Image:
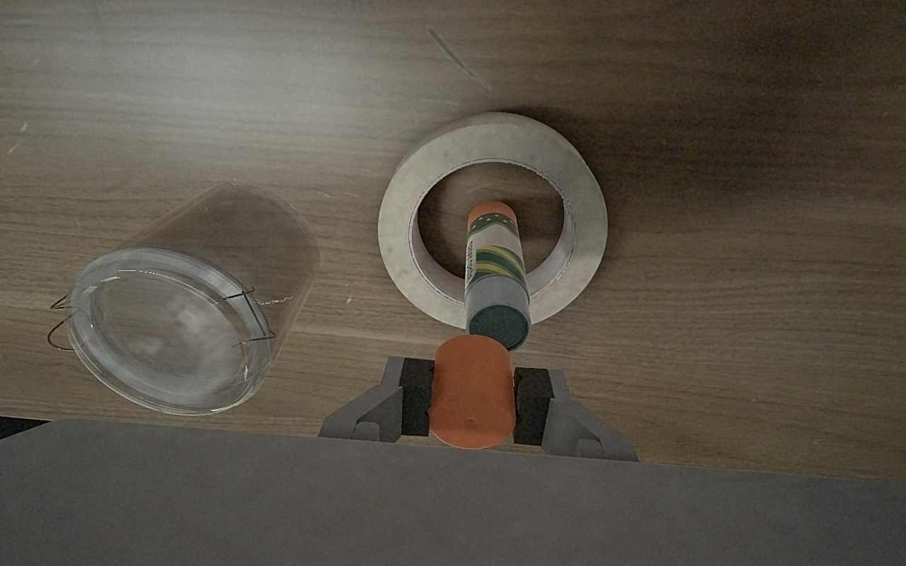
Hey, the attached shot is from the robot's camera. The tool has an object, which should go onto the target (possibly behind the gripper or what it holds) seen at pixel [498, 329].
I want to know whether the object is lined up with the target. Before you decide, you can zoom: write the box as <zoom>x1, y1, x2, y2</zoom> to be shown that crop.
<zoom>360, 240, 570, 450</zoom>
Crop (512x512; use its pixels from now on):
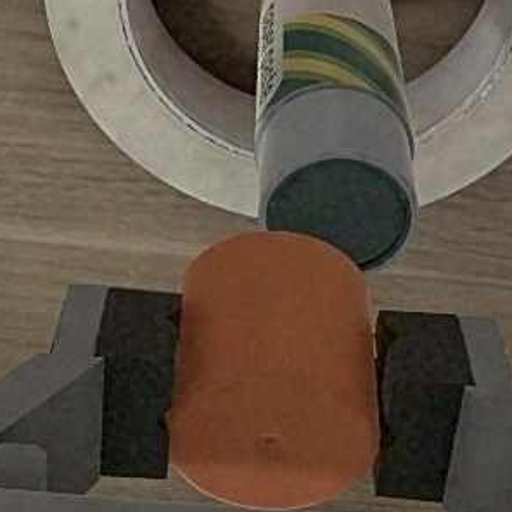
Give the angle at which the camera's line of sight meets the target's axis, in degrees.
36.5 degrees
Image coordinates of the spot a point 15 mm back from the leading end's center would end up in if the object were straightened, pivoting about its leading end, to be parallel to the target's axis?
(271, 380)
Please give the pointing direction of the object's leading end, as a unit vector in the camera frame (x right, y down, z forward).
[0.05, -0.58, 0.81]
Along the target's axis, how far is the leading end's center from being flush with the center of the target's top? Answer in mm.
20 mm
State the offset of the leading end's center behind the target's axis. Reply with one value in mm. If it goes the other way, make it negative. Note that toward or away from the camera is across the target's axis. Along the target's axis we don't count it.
-1
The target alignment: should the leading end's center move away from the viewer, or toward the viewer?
Away
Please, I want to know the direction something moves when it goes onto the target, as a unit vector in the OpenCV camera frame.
[0.05, -0.51, 0.86]
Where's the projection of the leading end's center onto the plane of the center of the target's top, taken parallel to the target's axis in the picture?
(274, 216)
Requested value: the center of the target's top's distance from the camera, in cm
17.9 cm
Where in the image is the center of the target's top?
(338, 219)
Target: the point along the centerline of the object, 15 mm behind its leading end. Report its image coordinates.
(271, 387)
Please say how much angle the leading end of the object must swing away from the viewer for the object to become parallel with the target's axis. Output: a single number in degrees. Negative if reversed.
4.6
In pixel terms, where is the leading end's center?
(273, 302)
